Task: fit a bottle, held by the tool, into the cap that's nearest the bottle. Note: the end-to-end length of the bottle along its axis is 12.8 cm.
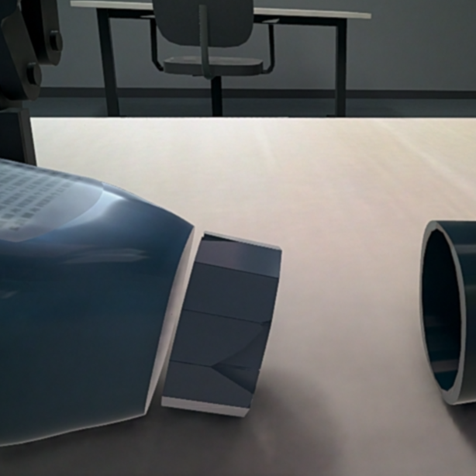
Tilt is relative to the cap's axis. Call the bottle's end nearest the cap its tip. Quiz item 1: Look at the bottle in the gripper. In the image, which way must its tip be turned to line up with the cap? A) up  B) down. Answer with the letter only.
A
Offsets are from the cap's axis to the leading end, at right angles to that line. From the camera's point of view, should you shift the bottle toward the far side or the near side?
The near side
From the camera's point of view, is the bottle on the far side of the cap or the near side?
The far side
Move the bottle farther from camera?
No
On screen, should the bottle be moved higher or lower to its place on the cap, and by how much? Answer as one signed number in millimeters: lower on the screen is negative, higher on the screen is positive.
+2.2 mm
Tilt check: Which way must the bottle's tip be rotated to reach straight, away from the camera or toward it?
The tip must be rotated 7° toward the camera.
